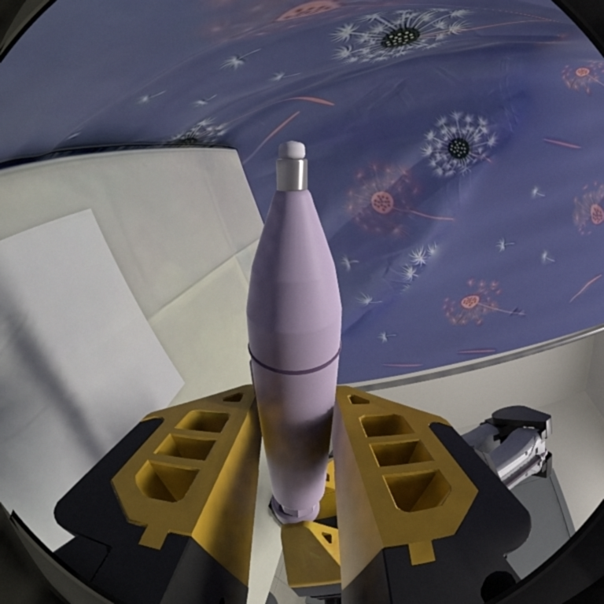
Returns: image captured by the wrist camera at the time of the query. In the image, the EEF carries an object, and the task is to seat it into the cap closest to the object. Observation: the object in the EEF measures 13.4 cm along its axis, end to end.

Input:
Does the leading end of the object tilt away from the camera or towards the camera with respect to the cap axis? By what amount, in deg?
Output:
Away, 3°

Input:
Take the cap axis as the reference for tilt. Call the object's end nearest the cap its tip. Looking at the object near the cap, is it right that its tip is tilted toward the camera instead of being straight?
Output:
No

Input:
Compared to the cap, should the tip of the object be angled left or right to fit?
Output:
Right.

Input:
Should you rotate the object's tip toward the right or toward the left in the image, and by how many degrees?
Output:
Toward the right, 5°

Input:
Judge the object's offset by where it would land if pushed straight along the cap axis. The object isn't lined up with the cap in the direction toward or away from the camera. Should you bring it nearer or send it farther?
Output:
Farther

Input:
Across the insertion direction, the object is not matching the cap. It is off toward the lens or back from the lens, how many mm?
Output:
Toward the lens, 2.8 mm.

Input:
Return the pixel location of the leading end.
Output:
(298,501)

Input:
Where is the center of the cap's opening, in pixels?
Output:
(294,498)

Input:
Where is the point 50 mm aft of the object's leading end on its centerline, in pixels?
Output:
(296,440)

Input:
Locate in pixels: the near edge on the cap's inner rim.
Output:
(299,515)

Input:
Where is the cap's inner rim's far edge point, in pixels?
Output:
(289,482)

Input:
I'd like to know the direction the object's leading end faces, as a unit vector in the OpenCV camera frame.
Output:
[0.00, 0.88, 0.48]

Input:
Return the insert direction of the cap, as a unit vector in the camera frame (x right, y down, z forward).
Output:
[0.11, 0.88, 0.46]

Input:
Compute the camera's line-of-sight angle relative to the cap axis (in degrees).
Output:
27°

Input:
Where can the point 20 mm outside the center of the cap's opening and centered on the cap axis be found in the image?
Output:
(288,478)

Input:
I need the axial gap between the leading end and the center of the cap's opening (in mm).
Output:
1.8 mm

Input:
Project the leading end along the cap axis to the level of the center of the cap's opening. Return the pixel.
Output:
(299,502)
